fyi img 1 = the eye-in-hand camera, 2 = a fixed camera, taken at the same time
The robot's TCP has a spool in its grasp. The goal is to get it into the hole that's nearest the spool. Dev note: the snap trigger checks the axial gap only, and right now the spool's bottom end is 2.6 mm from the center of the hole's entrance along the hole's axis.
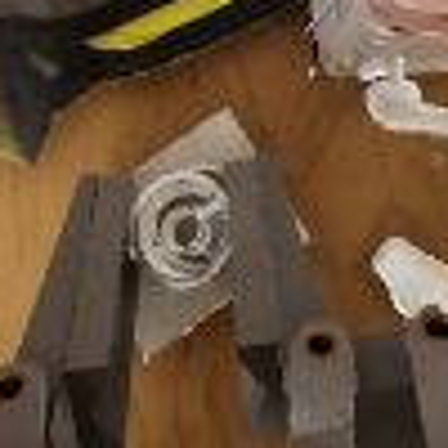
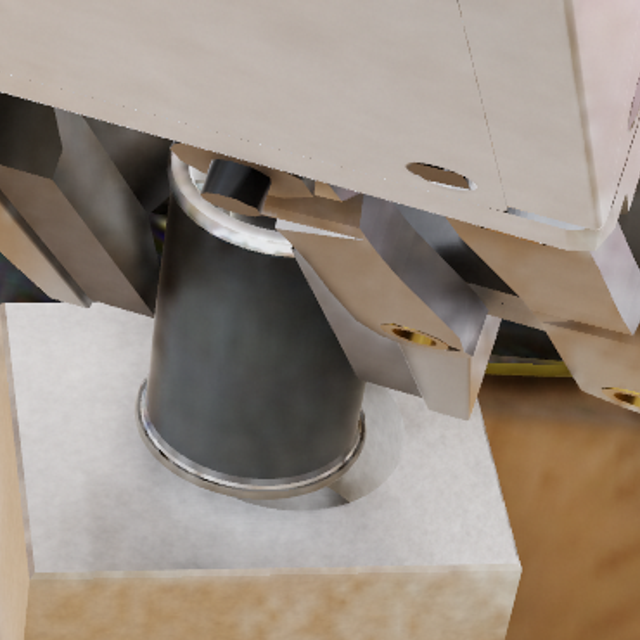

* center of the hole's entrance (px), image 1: (199, 215)
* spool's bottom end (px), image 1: (188, 232)
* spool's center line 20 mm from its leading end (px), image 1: (184, 230)
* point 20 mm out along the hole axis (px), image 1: (197, 216)
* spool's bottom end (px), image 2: (250, 420)
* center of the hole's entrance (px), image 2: (285, 424)
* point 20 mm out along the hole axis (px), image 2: (308, 288)
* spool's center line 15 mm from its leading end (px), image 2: (266, 313)
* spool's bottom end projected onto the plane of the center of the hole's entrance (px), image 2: (247, 437)
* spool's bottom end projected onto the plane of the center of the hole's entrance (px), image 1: (189, 232)
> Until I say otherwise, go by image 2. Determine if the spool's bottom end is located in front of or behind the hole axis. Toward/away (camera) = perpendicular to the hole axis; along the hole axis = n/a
in front
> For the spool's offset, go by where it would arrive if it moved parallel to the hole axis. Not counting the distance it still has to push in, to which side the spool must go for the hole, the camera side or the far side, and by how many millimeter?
To the far side, 3 mm.
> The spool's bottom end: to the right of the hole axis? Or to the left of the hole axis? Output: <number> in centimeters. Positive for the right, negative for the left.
-0.4
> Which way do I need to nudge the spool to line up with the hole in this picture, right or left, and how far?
Right, 4 mm
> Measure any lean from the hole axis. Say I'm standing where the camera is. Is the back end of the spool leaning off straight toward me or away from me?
Away
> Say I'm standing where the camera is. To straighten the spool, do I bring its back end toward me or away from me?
Toward
